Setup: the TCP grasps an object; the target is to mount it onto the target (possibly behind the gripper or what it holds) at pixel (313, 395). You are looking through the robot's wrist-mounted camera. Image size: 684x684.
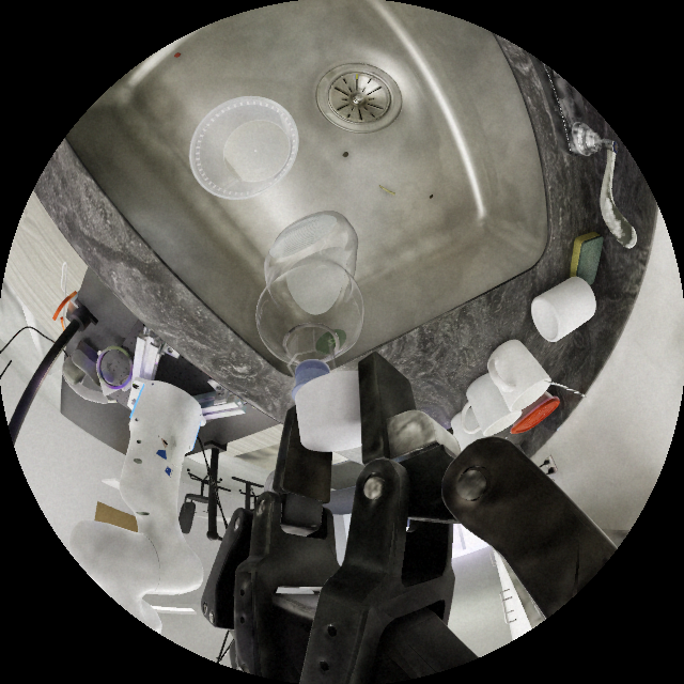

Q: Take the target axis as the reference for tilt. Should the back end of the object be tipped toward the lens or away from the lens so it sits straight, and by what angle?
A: Toward the lens, 8°
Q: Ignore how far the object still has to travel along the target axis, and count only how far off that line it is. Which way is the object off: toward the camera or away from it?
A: Toward the camera, 18.2 mm.
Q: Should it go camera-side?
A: No.
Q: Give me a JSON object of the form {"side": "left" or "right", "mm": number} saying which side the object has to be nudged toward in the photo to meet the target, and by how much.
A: {"side": "left", "mm": 10.0}
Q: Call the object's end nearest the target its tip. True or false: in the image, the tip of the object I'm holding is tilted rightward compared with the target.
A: False
